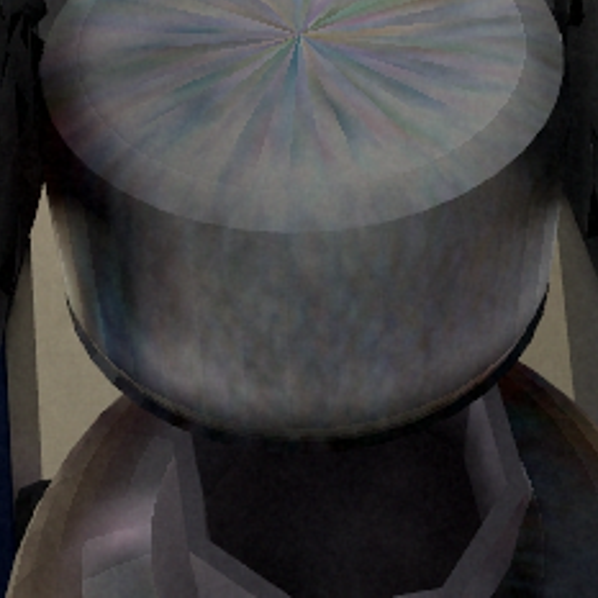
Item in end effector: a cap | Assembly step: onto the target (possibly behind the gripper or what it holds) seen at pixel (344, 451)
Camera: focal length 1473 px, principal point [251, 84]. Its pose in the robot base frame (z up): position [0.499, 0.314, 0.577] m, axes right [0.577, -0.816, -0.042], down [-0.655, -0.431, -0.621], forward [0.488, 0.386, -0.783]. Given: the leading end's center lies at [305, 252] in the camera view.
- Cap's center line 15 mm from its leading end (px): [298, 79]
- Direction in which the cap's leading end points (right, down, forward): [0.05, 0.76, 0.64]
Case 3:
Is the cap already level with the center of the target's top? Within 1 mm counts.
No
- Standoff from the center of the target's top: 18 mm
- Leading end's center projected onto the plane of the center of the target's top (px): [308, 379]
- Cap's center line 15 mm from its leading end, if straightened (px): [301, 115]
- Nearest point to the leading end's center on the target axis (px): [346, 331]
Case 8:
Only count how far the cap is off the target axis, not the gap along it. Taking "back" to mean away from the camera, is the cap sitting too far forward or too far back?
too far back
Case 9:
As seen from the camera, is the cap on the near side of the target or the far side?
far
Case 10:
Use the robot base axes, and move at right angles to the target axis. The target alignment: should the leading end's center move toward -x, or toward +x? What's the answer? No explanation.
-x
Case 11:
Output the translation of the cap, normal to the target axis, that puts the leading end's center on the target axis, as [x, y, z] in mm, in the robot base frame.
[-3.4, -5.5, 0.0]
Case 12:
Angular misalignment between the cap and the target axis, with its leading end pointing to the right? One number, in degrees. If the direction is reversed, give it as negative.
1
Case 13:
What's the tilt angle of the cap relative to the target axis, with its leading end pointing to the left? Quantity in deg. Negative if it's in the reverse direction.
-1
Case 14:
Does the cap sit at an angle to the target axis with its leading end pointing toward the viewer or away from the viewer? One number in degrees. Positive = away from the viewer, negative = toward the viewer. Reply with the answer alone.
-11
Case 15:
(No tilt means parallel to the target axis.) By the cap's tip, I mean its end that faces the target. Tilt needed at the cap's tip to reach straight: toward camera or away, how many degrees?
Away, 11°
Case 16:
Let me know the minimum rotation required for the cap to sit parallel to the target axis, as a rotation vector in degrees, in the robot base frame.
[7, -9, 0]
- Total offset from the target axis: 6 mm
